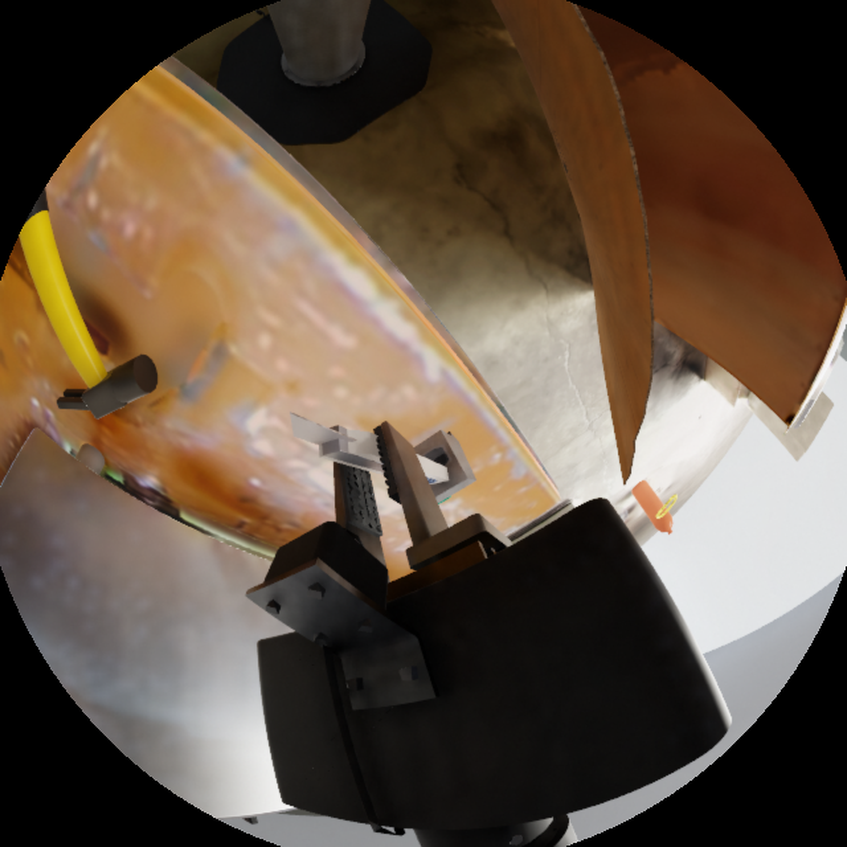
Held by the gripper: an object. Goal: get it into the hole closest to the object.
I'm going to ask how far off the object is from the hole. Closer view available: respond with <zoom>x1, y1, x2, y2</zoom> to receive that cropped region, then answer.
<zoom>360, 420, 500, 560</zoom>
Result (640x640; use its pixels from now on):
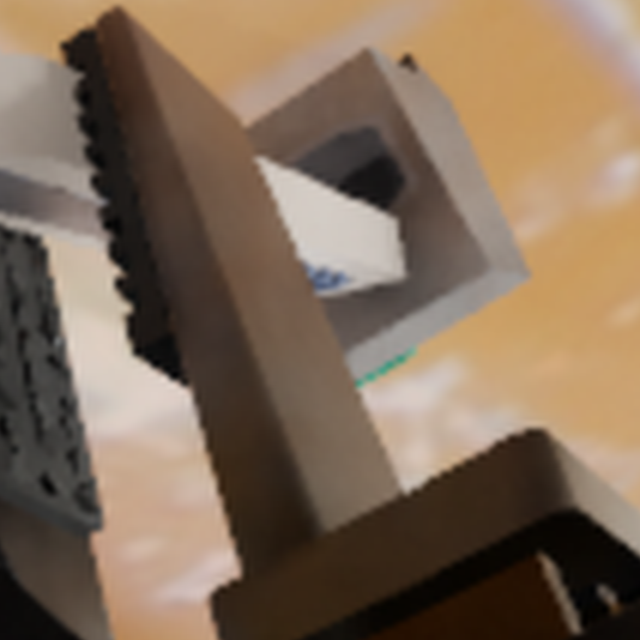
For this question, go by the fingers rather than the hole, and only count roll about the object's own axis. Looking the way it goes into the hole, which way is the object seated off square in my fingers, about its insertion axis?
Clockwise
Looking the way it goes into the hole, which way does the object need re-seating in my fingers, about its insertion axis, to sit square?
Counterclockwise
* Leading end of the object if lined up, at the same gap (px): [336, 185]
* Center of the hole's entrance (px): [339, 186]
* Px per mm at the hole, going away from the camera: 5.5
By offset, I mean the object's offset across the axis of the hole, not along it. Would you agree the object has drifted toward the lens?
Yes
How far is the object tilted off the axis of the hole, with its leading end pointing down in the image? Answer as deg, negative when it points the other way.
3
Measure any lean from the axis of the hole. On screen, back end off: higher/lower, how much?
Higher, 3°
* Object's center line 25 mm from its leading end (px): [291, 242]
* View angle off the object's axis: 20 degrees
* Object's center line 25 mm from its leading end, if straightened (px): [286, 248]
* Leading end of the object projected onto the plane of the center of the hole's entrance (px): [349, 260]
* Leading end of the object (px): [346, 260]
